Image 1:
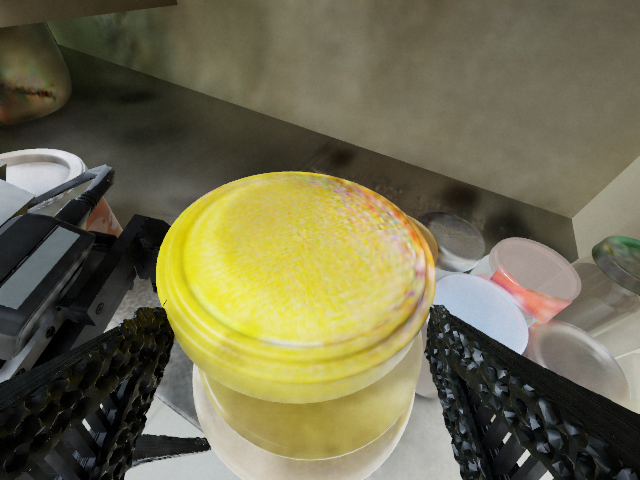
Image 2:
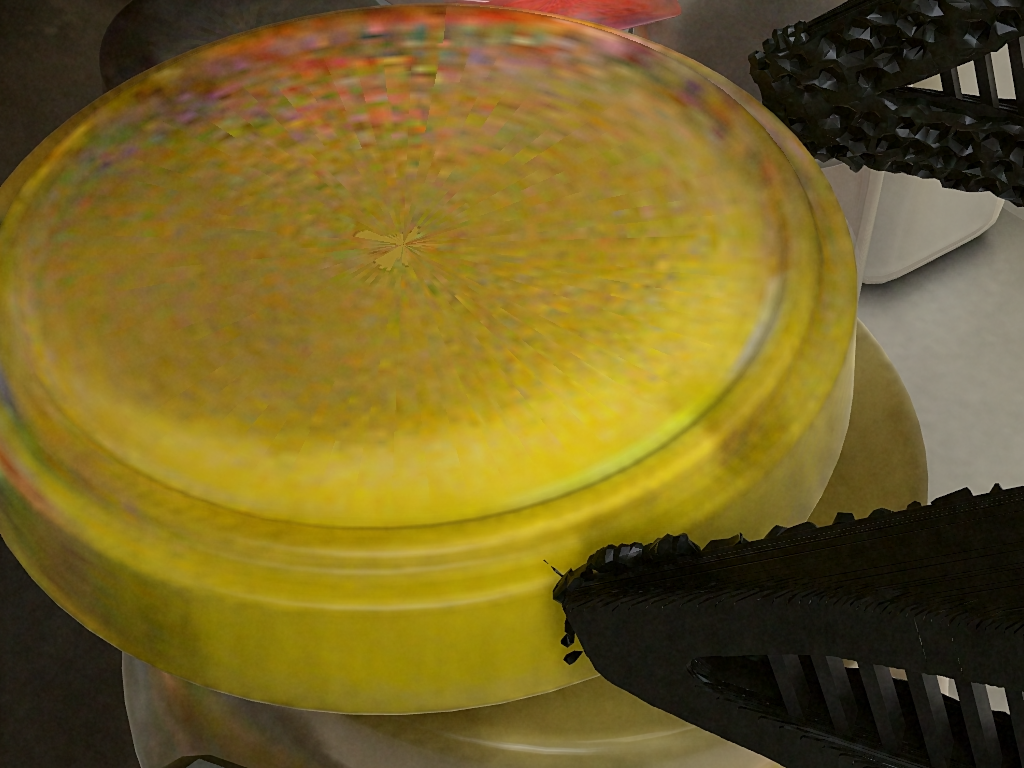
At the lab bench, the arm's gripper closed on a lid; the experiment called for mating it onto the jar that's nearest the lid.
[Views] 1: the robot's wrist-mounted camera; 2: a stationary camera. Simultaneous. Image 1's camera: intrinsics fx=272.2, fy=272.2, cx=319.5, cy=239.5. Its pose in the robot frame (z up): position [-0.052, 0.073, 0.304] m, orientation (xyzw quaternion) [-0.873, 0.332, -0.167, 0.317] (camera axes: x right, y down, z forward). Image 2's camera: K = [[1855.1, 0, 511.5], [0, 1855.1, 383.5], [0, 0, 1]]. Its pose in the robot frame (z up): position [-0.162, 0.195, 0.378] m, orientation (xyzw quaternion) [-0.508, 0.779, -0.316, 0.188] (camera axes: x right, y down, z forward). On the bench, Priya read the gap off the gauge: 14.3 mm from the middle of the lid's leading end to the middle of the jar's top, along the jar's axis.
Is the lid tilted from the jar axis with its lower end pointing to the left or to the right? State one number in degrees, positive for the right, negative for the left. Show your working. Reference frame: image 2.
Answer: Lower end at [413, 356]
20 mm back along its center line: [402, 244]
If it were straight, that would be at [411, 247]
The difference has a component of 8.9 px to the left
At about 7.79 px/mm, that's 8.9 / 7.79 = 1.1 mm
Its top leans asin(1.1 / 20) = 3° that way, so its lower end points to the right
So: 3
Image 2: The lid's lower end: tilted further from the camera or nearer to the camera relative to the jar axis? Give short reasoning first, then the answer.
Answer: If it were straight, the lid would be seen about 44° from end-on
It's seen about 46° from end-on
Its top leans 46 - 44 = 2° further from the camera, so its lower end points nearer to the camera
So: nearer
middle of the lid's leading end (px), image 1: [301, 267]
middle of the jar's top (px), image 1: [310, 313]
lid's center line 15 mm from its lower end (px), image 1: [302, 246]
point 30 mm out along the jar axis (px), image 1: [314, 279]
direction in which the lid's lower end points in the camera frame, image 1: [-0.09, 0.71, 0.70]
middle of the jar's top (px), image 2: [541, 428]
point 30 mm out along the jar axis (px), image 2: [550, 274]
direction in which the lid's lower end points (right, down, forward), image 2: [0.03, 0.71, 0.71]
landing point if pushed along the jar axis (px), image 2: [414, 426]
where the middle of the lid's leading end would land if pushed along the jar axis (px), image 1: [300, 283]
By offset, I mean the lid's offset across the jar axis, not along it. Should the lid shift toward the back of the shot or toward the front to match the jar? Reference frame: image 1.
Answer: Toward the front
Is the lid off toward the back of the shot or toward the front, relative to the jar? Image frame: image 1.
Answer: Toward the back
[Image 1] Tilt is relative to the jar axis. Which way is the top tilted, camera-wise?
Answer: Away from the camera.
